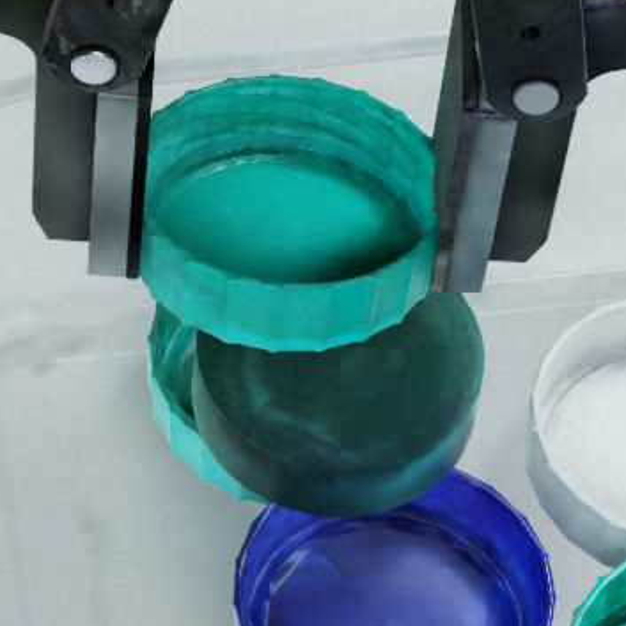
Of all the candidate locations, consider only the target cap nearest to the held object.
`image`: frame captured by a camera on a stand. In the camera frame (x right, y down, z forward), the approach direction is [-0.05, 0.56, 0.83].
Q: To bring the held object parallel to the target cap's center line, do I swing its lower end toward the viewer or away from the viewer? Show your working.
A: If it were straight, the held object would be seen about 37° from end-on
It's seen about 48° from end-on
Its top leans 48 - 37 = 11° away from the viewer, so its lower end points toward the viewer
So: Away

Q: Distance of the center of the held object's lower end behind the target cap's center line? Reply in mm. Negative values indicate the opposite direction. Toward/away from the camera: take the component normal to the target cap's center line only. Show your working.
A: Lower end at (281, 248), target cap at (340, 348)
Gap along the axis ≈ 13.3 mm
Pushed straight on, it lands at (274, 308)
Its miss has a component of 30.9 px away from the viewer
Scale that way ≈ 6.27 px/mm
Offset = 30.9 / 6.27 = 4.9 mm
So: 4.9

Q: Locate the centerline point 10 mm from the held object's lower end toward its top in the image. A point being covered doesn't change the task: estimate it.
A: (287, 189)

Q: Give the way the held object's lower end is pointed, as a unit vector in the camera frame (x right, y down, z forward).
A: [-0.07, 0.70, 0.71]

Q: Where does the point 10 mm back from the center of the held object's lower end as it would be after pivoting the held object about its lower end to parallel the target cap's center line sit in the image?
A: (286, 200)
